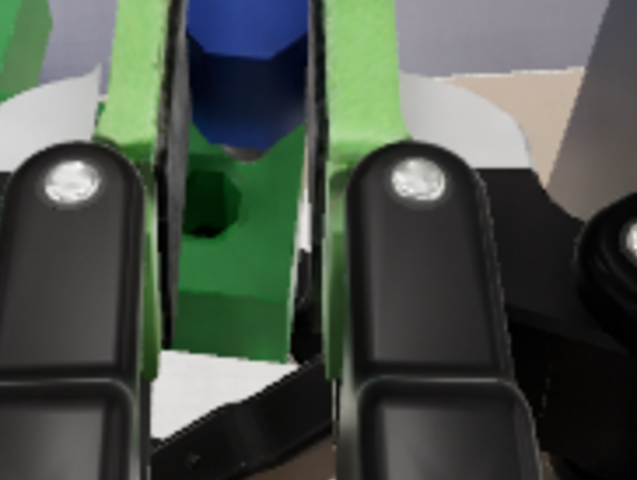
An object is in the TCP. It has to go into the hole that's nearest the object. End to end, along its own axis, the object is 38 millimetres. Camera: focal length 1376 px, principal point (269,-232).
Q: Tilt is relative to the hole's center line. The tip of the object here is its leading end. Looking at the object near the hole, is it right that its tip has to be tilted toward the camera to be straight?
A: Yes

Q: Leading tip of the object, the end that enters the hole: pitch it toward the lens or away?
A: Toward the lens

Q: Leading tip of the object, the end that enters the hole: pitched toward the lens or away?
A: Away

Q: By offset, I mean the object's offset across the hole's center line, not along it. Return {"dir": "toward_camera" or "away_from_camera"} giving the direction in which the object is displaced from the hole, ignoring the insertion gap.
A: {"dir": "away_from_camera"}

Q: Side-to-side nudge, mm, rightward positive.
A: -6 mm
